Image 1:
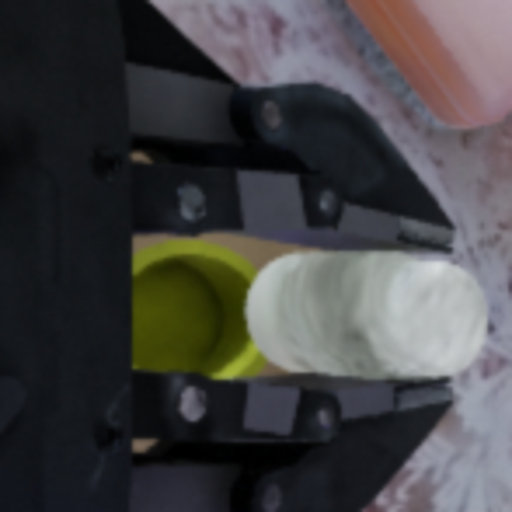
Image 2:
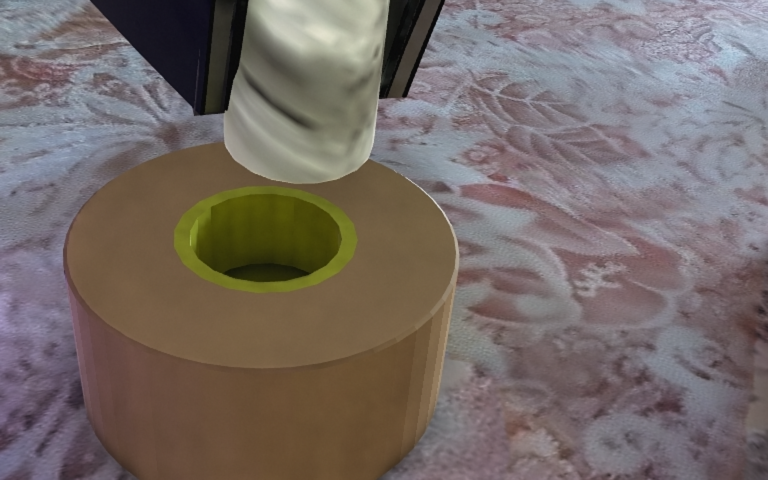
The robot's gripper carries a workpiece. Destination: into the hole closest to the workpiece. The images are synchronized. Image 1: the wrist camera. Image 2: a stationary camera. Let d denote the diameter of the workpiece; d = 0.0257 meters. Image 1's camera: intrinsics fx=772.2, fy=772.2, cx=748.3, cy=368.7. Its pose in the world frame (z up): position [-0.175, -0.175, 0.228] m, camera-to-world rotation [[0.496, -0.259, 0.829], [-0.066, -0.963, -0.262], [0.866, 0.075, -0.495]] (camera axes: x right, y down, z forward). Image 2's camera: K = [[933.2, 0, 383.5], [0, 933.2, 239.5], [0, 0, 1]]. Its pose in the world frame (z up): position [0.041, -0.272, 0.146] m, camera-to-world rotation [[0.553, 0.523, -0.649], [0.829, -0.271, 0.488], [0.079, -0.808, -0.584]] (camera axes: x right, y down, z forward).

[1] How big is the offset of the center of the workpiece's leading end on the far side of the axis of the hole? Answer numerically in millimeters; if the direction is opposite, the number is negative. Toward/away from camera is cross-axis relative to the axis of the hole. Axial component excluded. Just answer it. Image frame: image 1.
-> +9
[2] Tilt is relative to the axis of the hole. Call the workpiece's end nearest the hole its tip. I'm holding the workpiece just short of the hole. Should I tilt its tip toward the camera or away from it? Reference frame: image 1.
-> Away from the camera.
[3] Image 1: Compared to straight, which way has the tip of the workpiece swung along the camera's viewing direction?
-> Toward the camera
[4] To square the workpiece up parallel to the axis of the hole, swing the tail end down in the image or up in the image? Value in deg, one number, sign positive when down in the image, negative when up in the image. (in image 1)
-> +1
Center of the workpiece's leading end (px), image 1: (304, 313)
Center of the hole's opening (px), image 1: (195, 321)
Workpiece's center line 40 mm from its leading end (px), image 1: (433, 318)
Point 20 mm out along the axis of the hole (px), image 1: (244, 326)
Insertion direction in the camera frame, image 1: [-0.87, -0.07, 0.50]
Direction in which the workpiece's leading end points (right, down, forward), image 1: [-0.88, -0.06, 0.47]
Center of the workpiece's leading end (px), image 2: (298, 146)
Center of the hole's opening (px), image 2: (266, 235)
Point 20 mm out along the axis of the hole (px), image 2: (267, 147)
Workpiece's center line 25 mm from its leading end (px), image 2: (306, 12)
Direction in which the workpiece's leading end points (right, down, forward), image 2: [-0.10, 0.79, 0.61]
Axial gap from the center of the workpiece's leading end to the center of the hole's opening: 25 mm
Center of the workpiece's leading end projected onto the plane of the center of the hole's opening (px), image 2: (295, 260)
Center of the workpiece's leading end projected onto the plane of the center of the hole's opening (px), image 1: (241, 308)
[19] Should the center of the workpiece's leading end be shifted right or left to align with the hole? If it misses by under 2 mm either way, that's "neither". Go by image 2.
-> Left
